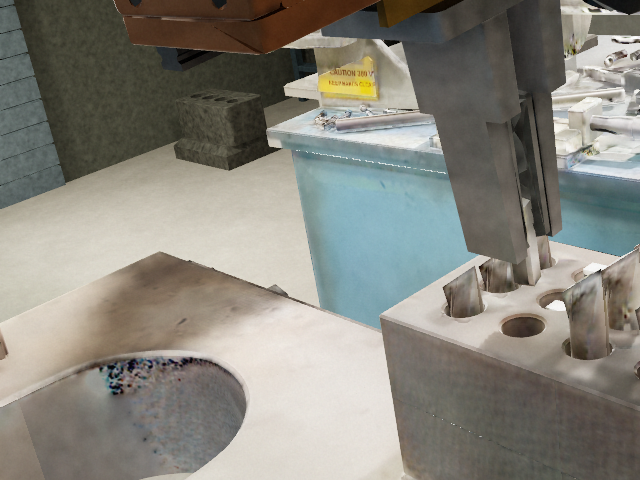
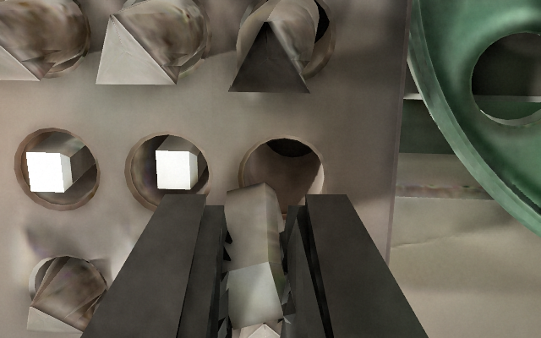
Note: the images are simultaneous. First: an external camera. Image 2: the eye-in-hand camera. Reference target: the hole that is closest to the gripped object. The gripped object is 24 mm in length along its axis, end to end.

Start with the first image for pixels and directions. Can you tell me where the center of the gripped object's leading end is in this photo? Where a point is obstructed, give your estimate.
(526,281)
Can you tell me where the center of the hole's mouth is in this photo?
(522,325)
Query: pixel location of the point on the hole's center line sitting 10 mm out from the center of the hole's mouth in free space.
(519,292)
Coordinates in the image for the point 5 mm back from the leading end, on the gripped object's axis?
(524,265)
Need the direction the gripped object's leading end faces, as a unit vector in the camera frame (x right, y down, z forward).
[0.21, 0.86, 0.46]
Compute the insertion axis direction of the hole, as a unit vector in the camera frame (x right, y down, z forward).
[0.16, 0.91, 0.38]
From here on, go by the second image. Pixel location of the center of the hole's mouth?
(283,178)
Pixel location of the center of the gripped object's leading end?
(255,206)
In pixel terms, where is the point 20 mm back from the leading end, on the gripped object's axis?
(255,277)
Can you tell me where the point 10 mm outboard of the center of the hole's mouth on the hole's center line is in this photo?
(278,203)
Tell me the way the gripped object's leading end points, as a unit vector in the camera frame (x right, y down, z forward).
[-0.02, -0.29, 0.96]
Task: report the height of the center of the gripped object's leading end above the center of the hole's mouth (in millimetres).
12.1 mm
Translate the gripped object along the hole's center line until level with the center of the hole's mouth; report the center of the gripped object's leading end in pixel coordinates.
(264,175)
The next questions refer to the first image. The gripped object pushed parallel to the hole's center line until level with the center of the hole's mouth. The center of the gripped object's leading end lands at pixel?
(529,321)
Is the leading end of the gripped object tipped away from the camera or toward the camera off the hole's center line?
away
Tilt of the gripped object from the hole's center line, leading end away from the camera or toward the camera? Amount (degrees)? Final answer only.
away, 6°
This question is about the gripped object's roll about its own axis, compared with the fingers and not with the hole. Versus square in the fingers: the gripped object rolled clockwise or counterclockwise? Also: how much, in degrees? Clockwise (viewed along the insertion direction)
counterclockwise, 15°
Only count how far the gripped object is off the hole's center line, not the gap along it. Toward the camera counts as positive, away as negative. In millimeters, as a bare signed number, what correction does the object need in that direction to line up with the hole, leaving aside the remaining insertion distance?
2.0
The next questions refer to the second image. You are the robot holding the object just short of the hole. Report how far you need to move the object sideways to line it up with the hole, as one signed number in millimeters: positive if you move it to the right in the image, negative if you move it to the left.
+2.8 mm
